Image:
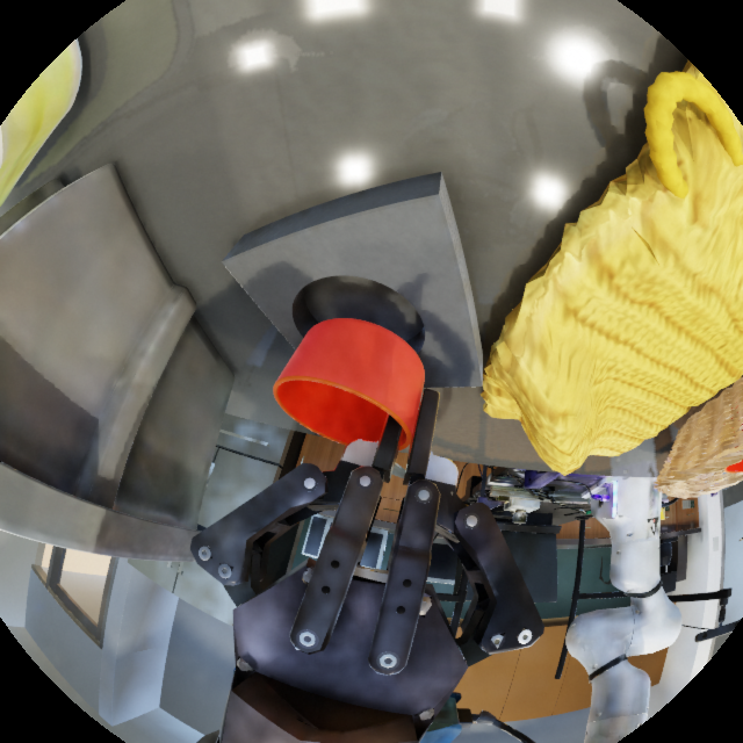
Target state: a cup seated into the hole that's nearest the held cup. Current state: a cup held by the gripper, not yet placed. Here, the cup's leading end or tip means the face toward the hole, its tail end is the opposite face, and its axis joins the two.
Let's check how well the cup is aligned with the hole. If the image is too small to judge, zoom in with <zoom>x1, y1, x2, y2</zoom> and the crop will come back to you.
<zoom>270, 200, 530, 460</zoom>
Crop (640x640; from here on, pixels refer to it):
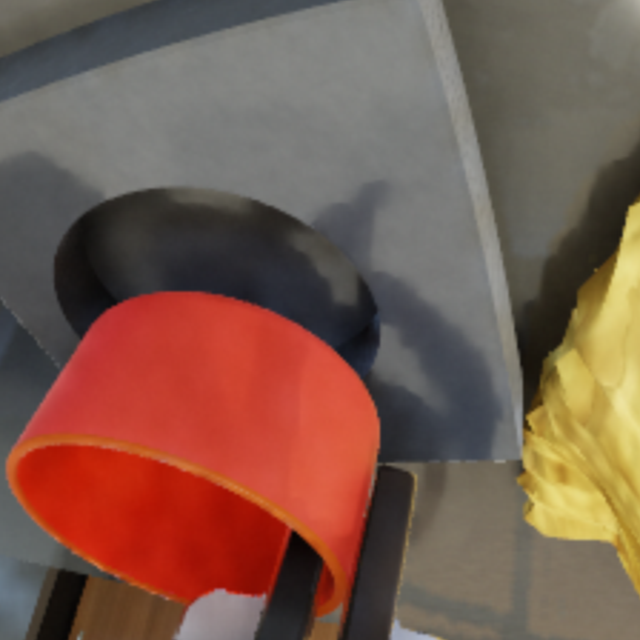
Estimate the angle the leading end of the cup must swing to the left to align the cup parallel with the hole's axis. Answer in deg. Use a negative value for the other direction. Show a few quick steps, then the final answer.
Leading end at [230, 396]
30 mm back along its center line: [174, 531]
If it were straight, that would be at [191, 537]
The difference has a component of 17.8 px to the left
At about 5.81 px/mm, that's 17.8 / 5.81 = 3.1 mm
Its tail end leans asin(3.1 / 30) = 6° that way, so its leading end points to the right
Answer: 6
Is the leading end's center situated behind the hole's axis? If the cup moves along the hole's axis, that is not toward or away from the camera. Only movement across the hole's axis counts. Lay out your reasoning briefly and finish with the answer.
Leading end at [230, 396], hole at [210, 318]
Gap along the axis ≈ 10.0 mm
Pushed straight in, it lands at [242, 355]
Its miss has a component of 25.8 px away from the viewer
Scale that way ≈ 3.1 px/mm
Offset = 25.8 / 3.1 = 8.3 mm
Answer: yes
